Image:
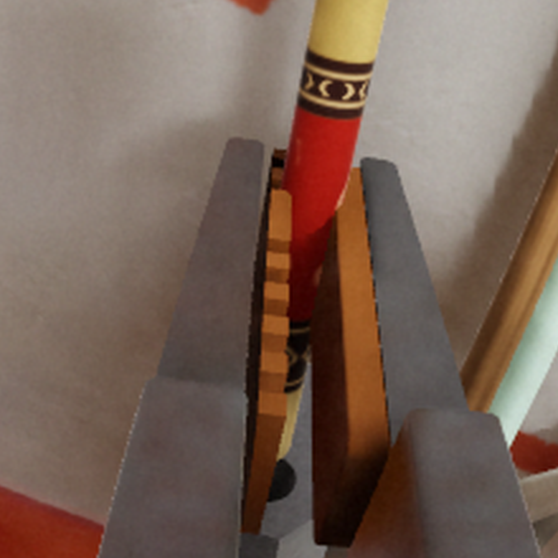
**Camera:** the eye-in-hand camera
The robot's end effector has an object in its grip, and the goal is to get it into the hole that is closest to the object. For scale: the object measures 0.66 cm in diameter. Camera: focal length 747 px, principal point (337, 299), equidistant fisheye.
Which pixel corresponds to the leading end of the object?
(263, 446)

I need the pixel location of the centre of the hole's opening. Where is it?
(263, 476)

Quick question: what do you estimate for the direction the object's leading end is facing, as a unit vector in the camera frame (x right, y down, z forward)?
[-0.19, 0.81, 0.56]

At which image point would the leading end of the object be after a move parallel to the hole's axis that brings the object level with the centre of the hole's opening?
(261, 459)

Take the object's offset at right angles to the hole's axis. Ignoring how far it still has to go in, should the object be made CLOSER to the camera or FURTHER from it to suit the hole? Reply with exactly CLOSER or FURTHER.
CLOSER

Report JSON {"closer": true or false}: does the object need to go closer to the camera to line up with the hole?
{"closer": true}

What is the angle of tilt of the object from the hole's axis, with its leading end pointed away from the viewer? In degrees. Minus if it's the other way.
-1

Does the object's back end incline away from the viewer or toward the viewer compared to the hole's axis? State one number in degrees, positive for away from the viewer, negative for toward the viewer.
+1

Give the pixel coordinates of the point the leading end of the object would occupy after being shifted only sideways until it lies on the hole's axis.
(265, 463)

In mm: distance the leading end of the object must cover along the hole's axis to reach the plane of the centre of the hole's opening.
2.5 mm
